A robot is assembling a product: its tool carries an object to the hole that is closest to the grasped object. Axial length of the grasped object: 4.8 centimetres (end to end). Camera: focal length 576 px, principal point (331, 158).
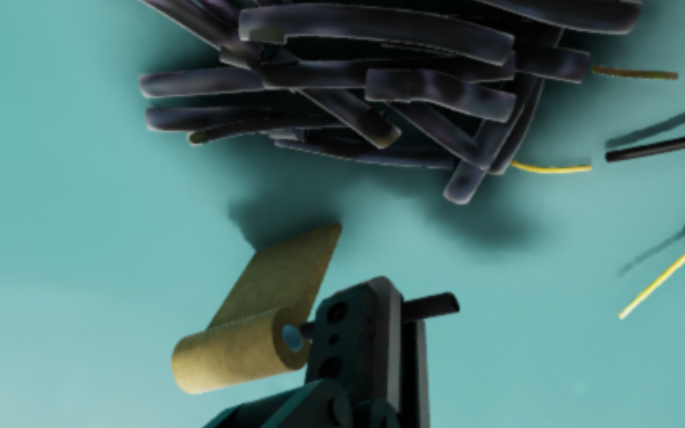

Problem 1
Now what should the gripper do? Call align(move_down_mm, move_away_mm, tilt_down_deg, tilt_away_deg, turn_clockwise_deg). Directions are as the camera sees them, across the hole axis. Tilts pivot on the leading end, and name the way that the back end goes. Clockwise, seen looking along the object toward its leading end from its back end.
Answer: align(0.6, -2.6, -3, 2, 0)
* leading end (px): (306, 331)
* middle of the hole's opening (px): (292, 337)
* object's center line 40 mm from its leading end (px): (425, 307)
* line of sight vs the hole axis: 52°
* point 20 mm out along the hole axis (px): (347, 323)
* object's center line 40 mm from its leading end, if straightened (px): (425, 300)
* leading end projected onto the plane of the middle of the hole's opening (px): (296, 334)
